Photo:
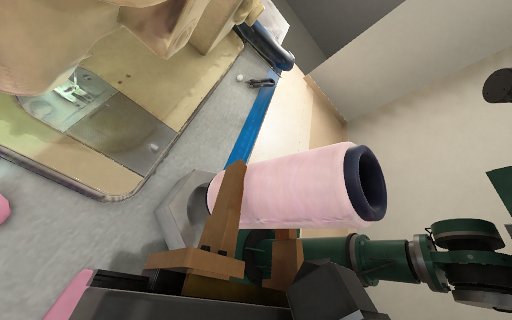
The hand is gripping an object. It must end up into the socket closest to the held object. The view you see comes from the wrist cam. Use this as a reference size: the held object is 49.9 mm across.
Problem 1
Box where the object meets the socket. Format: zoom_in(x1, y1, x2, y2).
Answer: zoom_in(180, 60, 440, 320)
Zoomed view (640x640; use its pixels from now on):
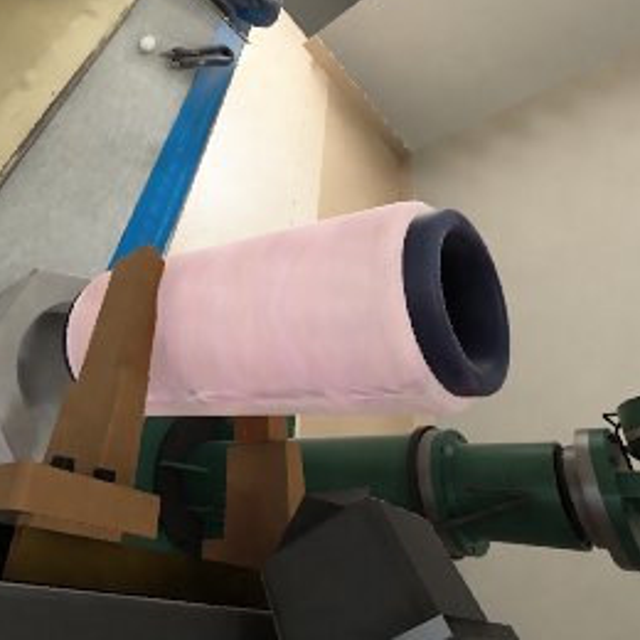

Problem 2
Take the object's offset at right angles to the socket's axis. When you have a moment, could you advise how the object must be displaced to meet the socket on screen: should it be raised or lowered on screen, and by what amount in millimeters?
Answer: Lowered, 4.4 mm

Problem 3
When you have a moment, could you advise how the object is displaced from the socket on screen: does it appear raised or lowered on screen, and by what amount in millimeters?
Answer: Raised, 4.4 mm

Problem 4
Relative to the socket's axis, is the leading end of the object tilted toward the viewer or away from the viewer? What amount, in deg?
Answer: 4° away

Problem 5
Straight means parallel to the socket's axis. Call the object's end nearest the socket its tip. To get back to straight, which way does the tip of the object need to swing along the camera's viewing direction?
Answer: Toward the camera

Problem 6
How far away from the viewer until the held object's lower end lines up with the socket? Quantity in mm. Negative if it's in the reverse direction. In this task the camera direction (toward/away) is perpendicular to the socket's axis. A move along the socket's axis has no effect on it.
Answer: -4.1

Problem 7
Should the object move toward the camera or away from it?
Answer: toward

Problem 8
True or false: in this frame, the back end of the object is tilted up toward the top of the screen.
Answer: False

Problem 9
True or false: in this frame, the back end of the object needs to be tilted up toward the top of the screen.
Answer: True
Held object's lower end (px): (123, 339)
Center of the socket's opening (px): (82, 365)
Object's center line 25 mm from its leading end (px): (164, 334)
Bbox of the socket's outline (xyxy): [17, 300, 136, 436]
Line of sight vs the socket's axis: 30°
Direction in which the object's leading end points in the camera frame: [-0.63, 0.21, 0.74]
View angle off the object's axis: 32°
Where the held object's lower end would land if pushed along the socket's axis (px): (88, 351)
